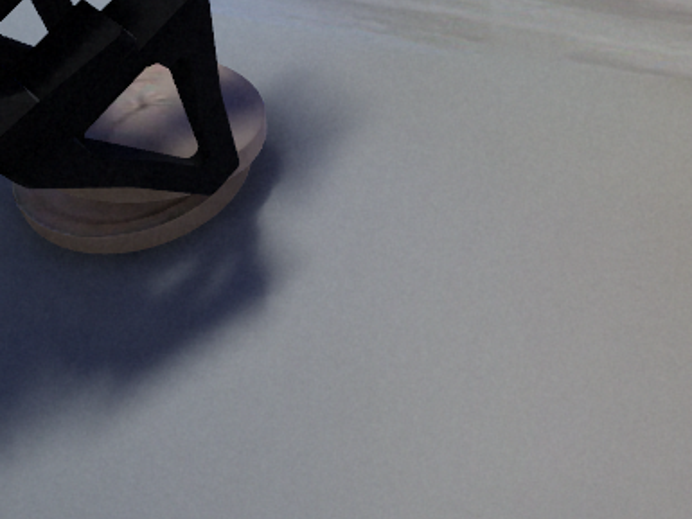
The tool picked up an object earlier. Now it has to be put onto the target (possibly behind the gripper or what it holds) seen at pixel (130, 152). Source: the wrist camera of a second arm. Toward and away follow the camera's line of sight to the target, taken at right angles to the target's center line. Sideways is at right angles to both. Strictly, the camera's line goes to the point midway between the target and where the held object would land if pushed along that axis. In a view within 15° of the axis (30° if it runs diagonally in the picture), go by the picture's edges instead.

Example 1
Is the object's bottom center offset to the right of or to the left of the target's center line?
right

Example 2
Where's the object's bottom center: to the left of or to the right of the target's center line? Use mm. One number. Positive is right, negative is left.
6.8

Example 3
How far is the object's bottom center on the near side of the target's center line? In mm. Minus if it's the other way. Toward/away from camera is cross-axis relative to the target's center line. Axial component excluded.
5.7

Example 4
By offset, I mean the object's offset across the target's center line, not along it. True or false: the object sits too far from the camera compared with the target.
False

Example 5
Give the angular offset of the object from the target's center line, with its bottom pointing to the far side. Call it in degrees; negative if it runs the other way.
-4

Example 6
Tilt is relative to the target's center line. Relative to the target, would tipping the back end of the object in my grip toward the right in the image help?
No
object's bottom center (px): (144, 132)
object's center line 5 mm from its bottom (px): (142, 120)
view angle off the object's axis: 57 degrees
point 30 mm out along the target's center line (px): (96, 83)
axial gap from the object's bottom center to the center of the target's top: 9.9 mm
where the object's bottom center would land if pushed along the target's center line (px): (154, 154)
